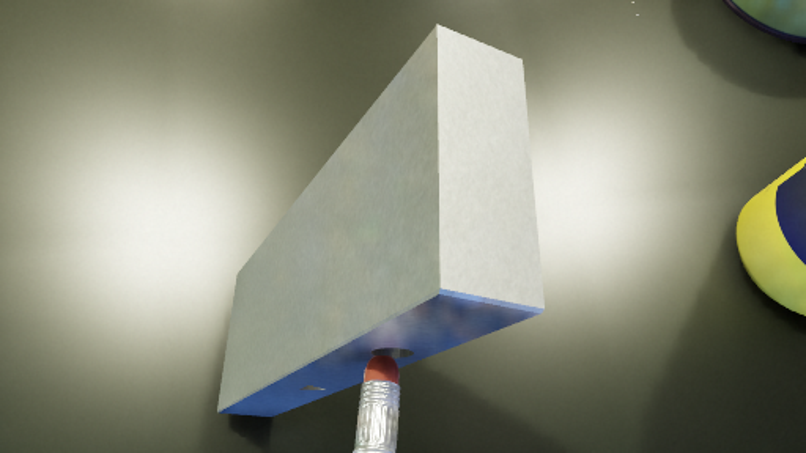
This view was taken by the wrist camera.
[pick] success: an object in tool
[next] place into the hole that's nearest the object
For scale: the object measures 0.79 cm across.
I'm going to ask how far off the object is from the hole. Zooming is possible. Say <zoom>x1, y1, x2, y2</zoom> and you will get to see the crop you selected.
<zoom>310, 293, 470, 453</zoom>
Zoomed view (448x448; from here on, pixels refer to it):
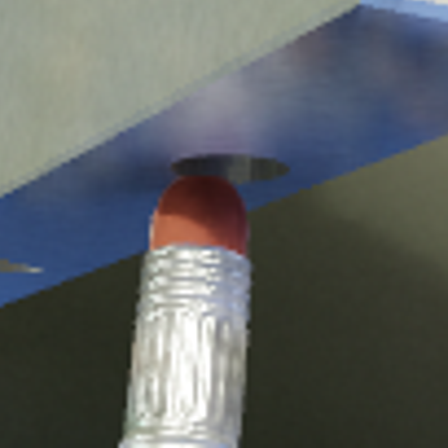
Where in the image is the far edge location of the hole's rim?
(229, 182)
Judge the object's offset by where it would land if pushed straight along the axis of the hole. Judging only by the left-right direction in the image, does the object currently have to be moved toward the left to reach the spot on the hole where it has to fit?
No
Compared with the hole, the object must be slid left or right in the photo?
Right
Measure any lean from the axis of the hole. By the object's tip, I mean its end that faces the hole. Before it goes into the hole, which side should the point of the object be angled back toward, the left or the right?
It should be angled back toward the left.
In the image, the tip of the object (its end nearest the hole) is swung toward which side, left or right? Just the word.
right
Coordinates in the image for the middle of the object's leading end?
(204, 180)
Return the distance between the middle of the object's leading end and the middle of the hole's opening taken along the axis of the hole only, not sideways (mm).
0.7
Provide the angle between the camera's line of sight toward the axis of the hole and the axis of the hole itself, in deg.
77
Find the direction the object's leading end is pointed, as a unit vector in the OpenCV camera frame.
[0.06, -0.80, 0.60]
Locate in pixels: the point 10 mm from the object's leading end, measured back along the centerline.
(192, 319)
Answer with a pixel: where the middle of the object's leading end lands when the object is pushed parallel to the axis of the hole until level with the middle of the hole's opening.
(204, 170)
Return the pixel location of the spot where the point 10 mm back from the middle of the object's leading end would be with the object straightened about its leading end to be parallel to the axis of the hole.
(200, 327)
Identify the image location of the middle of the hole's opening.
(229, 168)
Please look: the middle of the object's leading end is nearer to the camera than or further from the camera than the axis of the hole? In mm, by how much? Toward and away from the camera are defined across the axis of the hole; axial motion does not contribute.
0.6 mm further
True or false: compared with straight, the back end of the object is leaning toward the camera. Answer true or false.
true
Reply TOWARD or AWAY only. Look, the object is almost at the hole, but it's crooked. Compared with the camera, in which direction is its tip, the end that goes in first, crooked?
AWAY
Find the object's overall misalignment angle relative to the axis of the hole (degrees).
12
